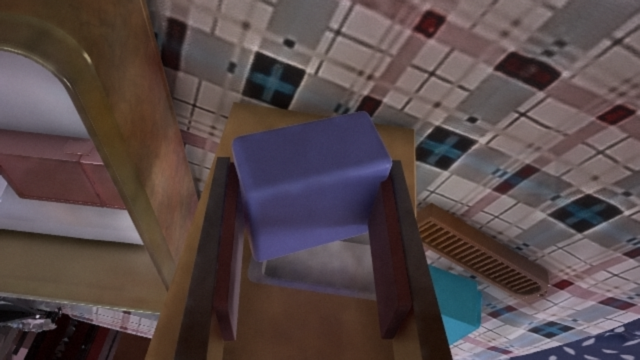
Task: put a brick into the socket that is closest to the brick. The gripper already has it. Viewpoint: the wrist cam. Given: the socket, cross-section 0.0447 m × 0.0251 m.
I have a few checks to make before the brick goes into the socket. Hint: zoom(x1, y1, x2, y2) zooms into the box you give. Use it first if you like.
zoom(170, 80, 450, 360)
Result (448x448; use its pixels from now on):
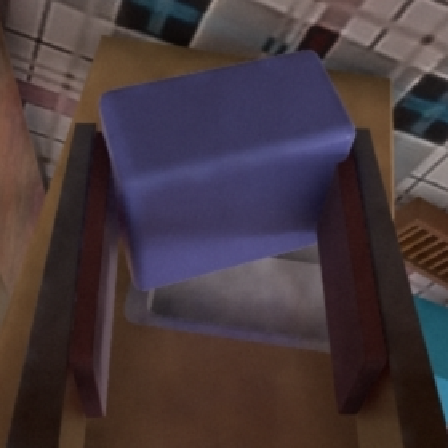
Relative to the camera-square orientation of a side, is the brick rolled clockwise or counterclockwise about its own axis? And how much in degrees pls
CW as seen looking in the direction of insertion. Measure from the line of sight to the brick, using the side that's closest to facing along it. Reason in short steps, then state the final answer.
Across its leading end, its midline runs from (125, 252) to (304, 206)
Square to the camera, that would run from (123, 219) to (310, 238)
So it's rolled about 23° counterclockwise
Final answer: 23 degrees counterclockwise
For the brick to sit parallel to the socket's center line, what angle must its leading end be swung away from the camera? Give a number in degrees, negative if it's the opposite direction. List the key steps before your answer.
If it were straight, the brick would be seen about 32° from end-on
It's seen about 29° from end-on
Its back end leans 32 - 29 = 3° toward the camera, so its leading end points away from the camera
Final answer: -3
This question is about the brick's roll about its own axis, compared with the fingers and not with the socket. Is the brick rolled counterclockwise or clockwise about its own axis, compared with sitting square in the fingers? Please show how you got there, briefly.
Across its leading end, its midline runs from (125, 252) to (304, 206)
Square in the fingers, that would run from (122, 228) to (310, 230)
So it's rolled about 17° counterclockwise
Final answer: Counterclockwise
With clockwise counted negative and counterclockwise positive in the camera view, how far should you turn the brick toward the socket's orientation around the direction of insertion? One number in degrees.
-26°
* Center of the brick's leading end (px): (217, 229)
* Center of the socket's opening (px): (253, 277)
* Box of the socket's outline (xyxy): [144, 217, 351, 344]
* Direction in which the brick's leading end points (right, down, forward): [-0.07, 0.56, 0.82]
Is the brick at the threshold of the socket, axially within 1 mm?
No
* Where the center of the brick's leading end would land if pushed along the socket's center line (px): (212, 271)
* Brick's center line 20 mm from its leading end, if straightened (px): (224, 171)
